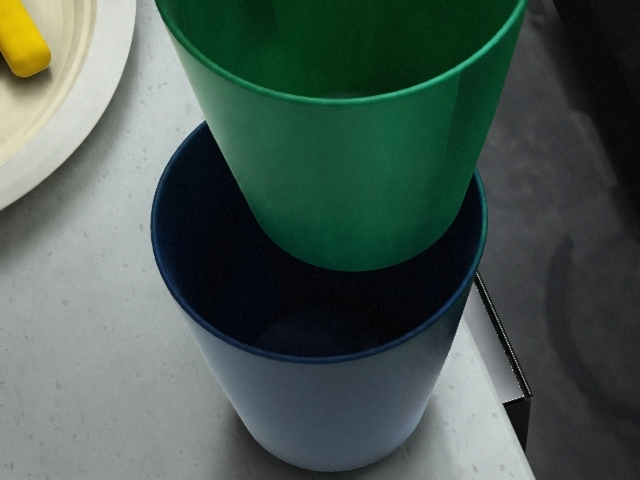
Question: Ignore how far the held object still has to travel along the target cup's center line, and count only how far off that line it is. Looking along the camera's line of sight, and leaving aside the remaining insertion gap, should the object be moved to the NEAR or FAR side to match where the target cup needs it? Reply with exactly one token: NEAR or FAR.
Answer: NEAR

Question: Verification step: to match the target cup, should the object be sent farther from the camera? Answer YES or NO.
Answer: NO

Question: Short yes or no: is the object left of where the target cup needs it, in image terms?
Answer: No
